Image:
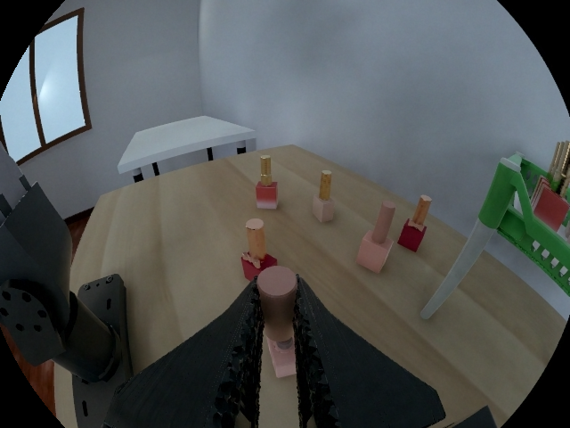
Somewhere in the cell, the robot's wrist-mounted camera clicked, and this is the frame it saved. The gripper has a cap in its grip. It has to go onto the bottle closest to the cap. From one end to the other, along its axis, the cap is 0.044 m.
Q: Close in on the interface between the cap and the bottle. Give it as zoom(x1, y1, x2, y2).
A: zoom(220, 280, 320, 380)
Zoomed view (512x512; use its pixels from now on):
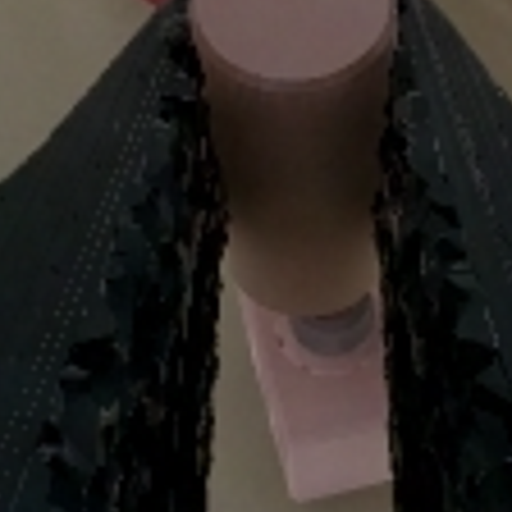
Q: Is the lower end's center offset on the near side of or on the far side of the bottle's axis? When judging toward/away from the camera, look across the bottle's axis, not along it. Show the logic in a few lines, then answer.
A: Lower end at (305, 242), bottle at (330, 297)
Gap along the axis ≈ 26.5 mm
Pushed straight on, it lands at (311, 328)
Its miss has a component of 29.8 px to the near side
Scale that way ≈ 7.02 px/mm
Offset = 29.8 / 7.02 = 4.2 mm
Answer: Near side
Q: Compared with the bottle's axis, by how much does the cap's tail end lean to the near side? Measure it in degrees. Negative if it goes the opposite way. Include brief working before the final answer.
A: If it were straight, the cap would be seen about 25° from end-on
It's seen about 24° from end-on
Its tail end leans 25 - 24 = 1° to the near side, so its lower end points to the far side
Answer: 1
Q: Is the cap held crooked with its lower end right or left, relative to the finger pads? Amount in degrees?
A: 1 degree right
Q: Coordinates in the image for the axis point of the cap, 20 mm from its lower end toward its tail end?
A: (300, 155)
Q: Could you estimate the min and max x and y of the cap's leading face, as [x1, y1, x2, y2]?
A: [223, 172, 388, 316]
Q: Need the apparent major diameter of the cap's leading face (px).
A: 165
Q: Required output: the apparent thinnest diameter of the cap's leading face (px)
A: 143
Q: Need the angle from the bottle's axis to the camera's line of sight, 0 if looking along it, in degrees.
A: 22
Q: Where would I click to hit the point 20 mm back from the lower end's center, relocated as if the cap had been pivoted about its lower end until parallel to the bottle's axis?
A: (299, 151)
